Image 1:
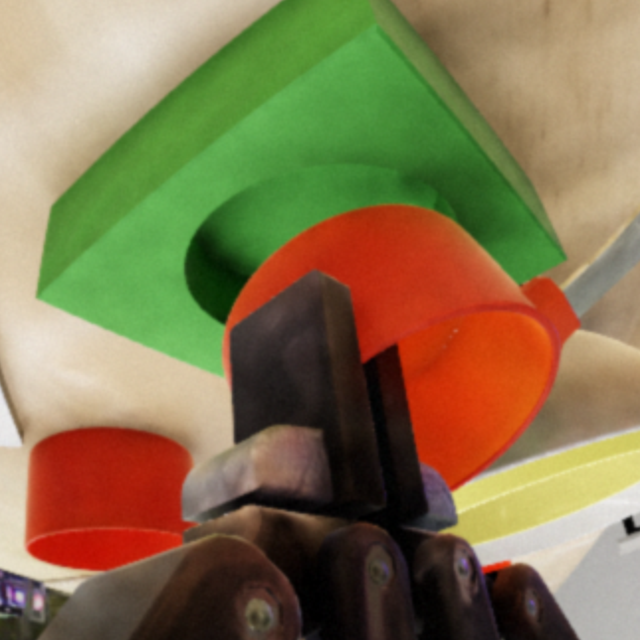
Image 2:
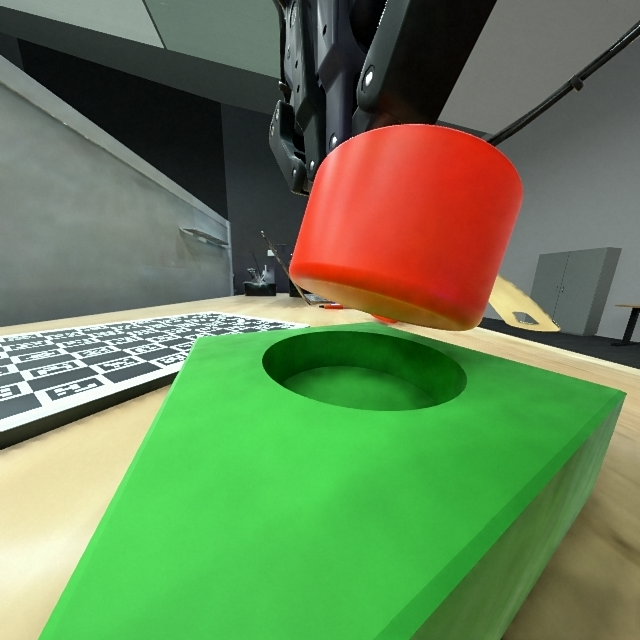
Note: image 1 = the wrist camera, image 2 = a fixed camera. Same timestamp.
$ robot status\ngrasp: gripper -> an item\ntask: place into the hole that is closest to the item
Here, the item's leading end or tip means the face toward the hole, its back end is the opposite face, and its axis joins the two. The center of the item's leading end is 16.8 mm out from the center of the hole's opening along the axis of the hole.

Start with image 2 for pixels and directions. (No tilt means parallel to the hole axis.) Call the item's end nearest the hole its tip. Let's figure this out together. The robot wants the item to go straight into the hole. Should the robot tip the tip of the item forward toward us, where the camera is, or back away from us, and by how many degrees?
Back away from us, 13.2 degrees.
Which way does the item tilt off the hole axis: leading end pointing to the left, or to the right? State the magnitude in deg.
Left, 14.5°
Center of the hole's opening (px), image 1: [324, 266]
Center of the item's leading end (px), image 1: [354, 319]
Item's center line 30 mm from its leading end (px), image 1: [420, 417]
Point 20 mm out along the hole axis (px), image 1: [338, 338]
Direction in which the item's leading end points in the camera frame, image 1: [-0.48, -0.61, 0.64]
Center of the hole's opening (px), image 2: [355, 352]
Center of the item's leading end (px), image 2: [369, 307]
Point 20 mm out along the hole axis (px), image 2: [358, 298]
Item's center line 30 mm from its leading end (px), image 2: [396, 226]
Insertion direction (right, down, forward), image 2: [-0.02, 0.98, 0.19]
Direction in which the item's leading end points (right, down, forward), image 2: [-0.31, 0.95, 0.02]
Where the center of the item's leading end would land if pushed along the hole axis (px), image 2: [366, 351]
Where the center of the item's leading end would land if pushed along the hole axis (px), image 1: [341, 259]
